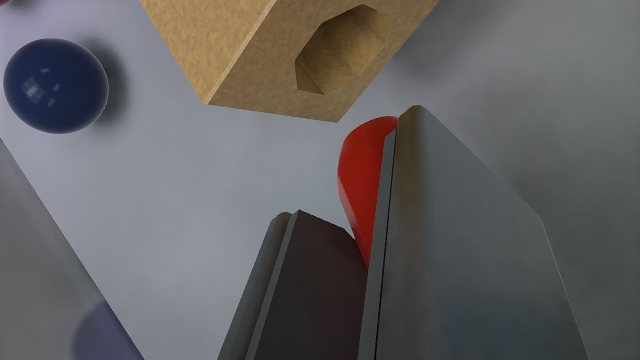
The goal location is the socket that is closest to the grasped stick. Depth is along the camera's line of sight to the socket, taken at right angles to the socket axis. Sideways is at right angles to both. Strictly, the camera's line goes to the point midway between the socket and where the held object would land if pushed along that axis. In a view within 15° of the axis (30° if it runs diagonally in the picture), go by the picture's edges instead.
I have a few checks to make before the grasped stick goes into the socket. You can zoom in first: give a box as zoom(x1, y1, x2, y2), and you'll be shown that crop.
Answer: zoom(210, 0, 460, 250)
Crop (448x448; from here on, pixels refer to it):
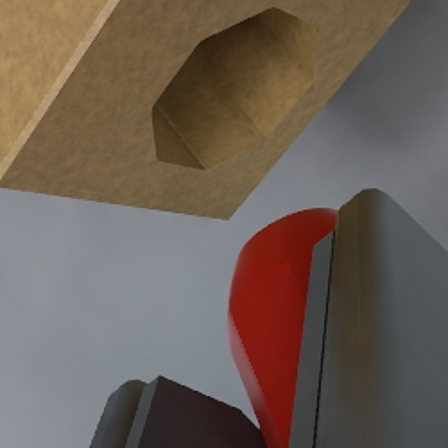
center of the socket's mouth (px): (236, 94)
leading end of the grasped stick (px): (292, 243)
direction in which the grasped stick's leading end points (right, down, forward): [-0.32, -0.84, 0.44]
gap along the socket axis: 14.8 mm
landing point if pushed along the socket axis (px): (208, 136)

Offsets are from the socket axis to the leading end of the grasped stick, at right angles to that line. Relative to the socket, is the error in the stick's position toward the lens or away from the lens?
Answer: Away from the lens

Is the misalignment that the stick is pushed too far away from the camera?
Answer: Yes

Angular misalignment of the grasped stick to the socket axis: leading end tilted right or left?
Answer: right
